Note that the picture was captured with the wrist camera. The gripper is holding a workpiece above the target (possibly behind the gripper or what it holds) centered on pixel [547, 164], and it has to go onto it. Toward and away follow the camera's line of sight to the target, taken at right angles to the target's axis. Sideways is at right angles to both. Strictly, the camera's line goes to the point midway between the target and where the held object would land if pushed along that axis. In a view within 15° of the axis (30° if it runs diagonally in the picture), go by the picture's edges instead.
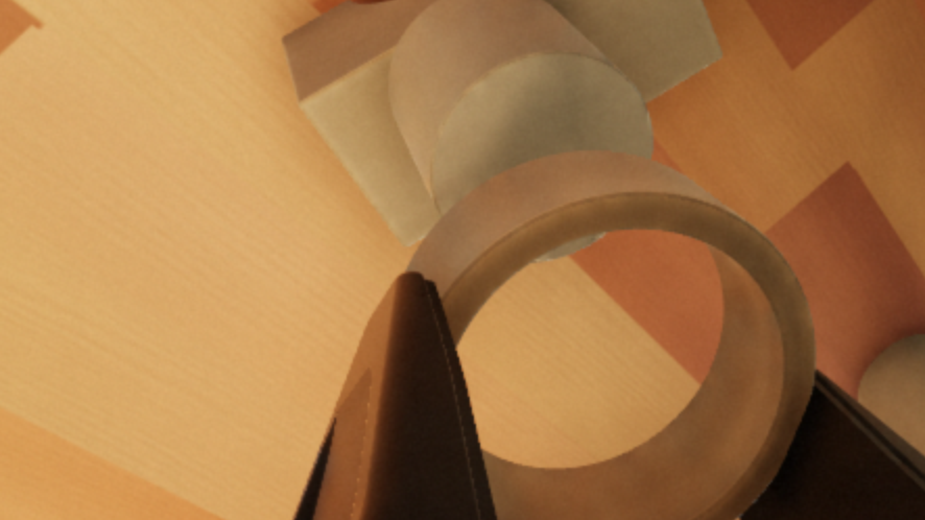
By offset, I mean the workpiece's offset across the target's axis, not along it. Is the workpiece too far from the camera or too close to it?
Too far from the camera, by 6.1 mm.
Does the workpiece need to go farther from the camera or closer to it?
Closer to the camera, by 6.1 mm.
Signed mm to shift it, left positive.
-7.2 mm
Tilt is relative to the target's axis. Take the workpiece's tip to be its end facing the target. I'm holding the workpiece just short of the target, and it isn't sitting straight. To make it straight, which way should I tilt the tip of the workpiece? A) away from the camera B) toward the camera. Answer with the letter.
B
